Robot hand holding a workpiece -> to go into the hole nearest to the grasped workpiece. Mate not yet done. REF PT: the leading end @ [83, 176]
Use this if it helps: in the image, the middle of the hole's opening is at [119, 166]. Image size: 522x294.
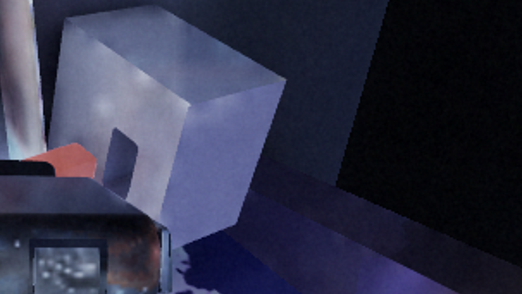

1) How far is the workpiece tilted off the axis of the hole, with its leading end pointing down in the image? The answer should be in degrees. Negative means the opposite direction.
-3
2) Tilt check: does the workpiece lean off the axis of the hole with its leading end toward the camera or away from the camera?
away
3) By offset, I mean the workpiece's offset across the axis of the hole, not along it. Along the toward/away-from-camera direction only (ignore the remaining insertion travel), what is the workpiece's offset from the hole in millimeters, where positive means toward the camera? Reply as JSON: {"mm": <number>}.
{"mm": -4}
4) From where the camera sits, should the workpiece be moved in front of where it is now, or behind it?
in front
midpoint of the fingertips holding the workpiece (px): [13, 203]
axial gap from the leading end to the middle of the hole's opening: 12 mm
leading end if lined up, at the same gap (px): [89, 175]
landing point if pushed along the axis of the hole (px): [113, 167]
